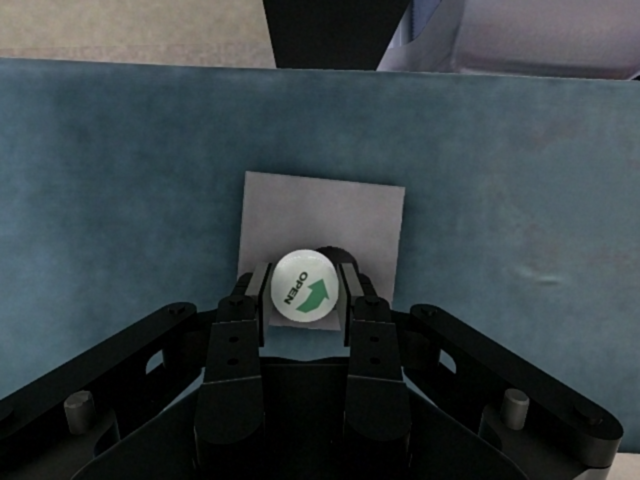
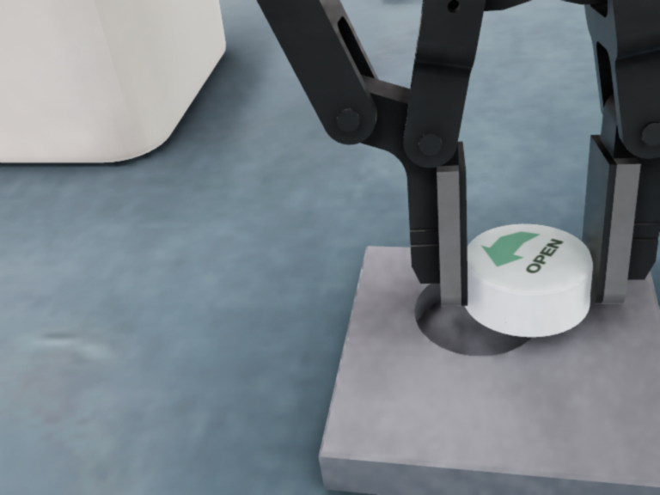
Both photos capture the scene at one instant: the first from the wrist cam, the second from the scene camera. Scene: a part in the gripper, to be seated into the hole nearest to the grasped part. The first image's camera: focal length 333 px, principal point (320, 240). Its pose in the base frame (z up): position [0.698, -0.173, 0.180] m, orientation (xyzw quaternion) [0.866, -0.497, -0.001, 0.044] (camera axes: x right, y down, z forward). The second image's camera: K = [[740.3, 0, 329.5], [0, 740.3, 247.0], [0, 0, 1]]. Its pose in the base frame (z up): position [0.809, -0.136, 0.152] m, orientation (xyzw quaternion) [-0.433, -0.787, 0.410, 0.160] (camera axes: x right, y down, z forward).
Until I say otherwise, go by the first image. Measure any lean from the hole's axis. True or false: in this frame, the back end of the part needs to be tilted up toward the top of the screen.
True
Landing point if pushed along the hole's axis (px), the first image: (304, 279)
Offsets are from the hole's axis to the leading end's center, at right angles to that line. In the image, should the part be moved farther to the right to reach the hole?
Yes
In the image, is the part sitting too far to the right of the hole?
No
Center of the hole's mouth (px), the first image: (329, 278)
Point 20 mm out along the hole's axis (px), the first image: (332, 287)
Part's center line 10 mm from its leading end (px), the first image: (304, 287)
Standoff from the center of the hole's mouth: 3.7 mm
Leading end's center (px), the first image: (304, 281)
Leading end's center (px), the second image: (525, 298)
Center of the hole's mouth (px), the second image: (476, 310)
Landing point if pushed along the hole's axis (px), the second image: (524, 308)
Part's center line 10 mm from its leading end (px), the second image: (526, 266)
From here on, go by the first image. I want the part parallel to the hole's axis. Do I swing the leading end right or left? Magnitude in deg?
0°
